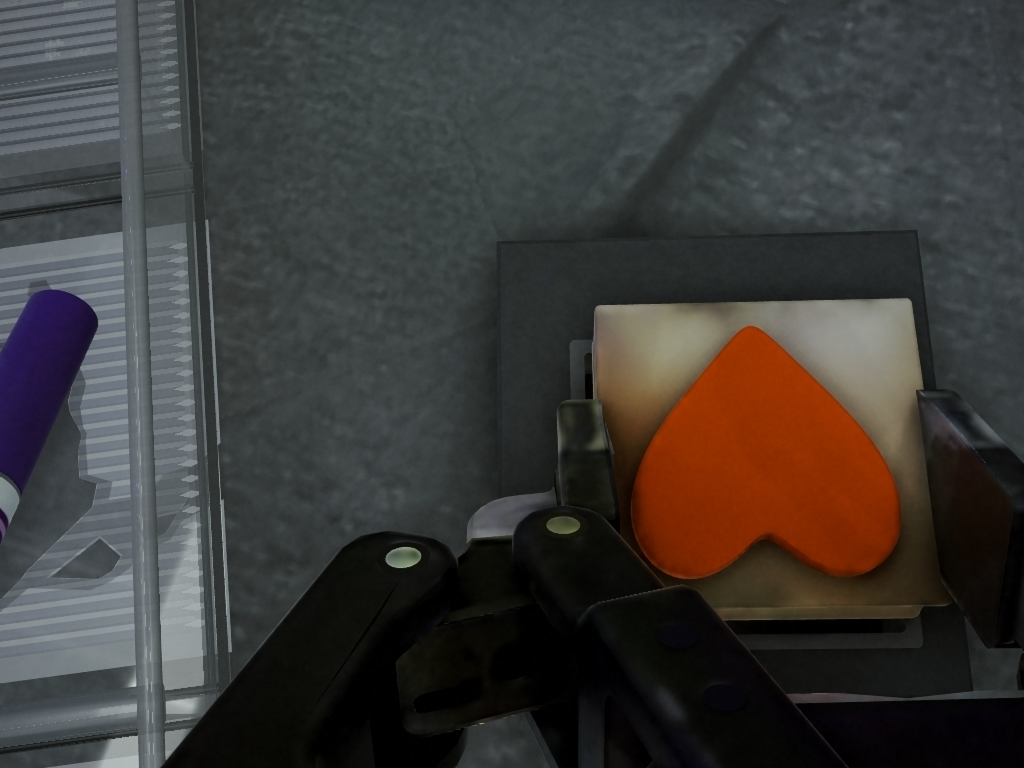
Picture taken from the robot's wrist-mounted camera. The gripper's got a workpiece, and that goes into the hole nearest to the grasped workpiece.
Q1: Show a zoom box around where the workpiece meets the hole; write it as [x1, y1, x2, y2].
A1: [404, 148, 1024, 768]
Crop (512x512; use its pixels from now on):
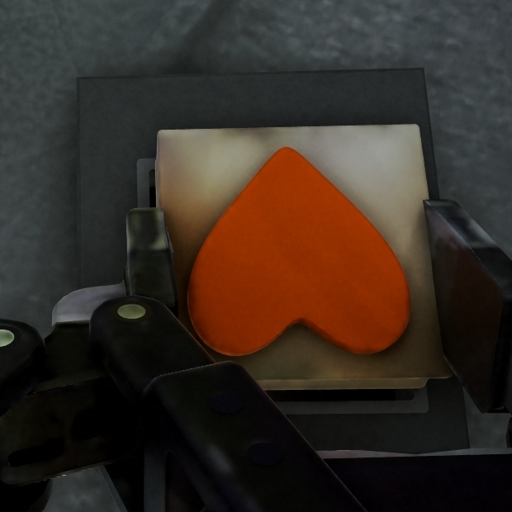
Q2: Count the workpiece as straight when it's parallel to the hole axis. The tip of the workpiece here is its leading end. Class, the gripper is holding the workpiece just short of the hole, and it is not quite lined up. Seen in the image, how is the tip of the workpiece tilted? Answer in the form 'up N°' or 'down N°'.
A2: down 3°
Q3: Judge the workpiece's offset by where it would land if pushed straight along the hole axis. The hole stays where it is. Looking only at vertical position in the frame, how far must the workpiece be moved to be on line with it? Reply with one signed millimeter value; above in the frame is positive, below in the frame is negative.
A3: -1 mm
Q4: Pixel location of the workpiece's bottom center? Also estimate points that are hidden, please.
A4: [281, 270]
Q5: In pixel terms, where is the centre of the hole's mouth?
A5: [276, 279]
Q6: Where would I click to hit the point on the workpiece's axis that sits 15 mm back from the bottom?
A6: [294, 250]
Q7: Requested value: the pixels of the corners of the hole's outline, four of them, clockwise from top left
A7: [148, 169], [389, 163], [414, 400], [155, 403]
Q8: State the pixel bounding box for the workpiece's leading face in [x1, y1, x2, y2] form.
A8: [154, 157, 422, 391]
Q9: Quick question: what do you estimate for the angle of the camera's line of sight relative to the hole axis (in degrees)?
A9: 14
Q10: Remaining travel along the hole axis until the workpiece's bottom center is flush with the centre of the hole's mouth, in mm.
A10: Can't tell exactly when looking along the axis: probably 0 to 18 mm. A look from the side would help.
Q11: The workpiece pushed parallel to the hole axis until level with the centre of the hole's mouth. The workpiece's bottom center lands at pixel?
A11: [276, 276]
